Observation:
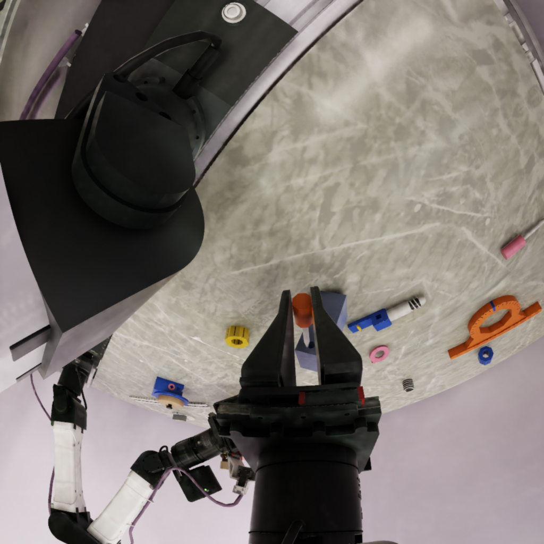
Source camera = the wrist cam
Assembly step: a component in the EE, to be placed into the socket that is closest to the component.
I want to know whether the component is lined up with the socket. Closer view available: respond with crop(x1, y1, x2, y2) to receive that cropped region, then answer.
crop(250, 290, 350, 390)
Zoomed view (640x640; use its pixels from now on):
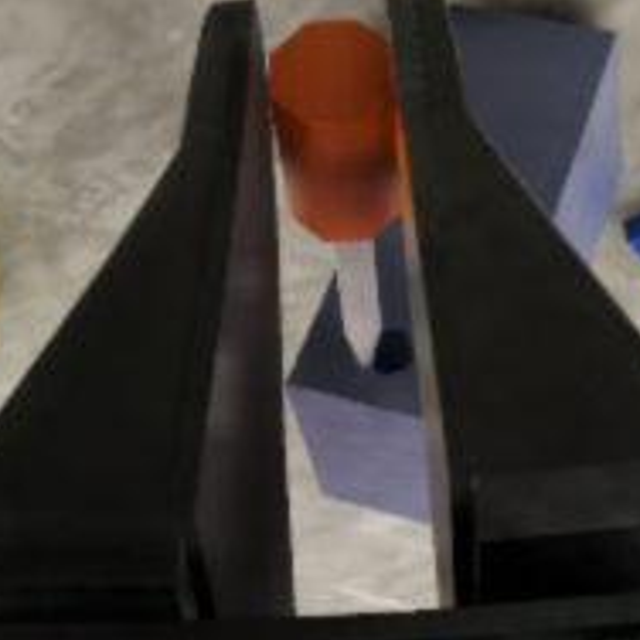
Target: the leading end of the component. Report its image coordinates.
(366, 360)
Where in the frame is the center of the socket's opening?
(389, 351)
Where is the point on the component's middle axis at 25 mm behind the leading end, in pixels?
(357, 281)
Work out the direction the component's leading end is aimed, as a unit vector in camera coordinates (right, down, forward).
[0.16, 0.65, 0.74]
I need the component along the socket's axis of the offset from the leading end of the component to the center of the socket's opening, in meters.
0.0034 m
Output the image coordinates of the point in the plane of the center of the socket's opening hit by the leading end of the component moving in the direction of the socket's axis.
(368, 371)
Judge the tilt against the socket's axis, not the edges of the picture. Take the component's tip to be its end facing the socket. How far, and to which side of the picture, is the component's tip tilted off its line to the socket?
4° to the left
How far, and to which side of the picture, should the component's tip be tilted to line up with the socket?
4° to the right
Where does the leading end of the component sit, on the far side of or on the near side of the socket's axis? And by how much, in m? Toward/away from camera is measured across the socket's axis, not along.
Near side, 0.0025 m
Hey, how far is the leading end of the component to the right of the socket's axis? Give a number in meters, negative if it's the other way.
-0.0036
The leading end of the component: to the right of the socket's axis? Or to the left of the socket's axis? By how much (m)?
Left, 0.0036 m
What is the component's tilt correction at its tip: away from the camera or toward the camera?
The tip needs 5° toward the camera.
